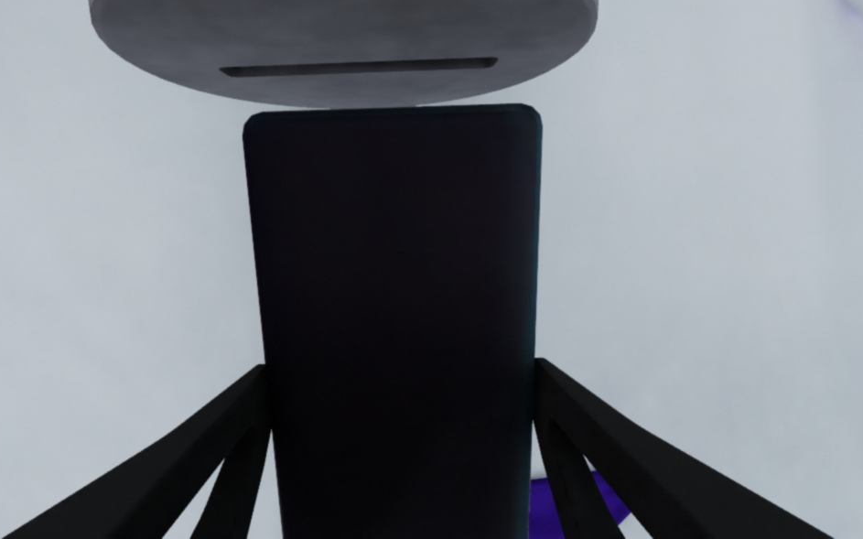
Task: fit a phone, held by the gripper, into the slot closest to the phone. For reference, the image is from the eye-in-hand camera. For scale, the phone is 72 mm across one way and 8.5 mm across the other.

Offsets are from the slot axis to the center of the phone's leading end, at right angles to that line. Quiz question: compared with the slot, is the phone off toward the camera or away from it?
Toward it
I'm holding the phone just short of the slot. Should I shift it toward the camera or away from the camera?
I should shift it away from the camera.
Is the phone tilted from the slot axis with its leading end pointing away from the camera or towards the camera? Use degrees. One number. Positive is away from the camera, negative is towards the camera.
-1
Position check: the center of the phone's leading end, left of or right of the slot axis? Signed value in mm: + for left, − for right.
-7.8
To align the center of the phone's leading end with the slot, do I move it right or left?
Left
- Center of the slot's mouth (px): [359, 67]
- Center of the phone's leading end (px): [391, 108]
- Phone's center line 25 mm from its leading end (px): [395, 211]
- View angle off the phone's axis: 81°
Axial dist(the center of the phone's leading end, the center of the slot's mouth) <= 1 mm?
No
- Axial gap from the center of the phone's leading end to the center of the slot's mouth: 13.0 mm
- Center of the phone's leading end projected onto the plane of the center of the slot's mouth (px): [389, 51]
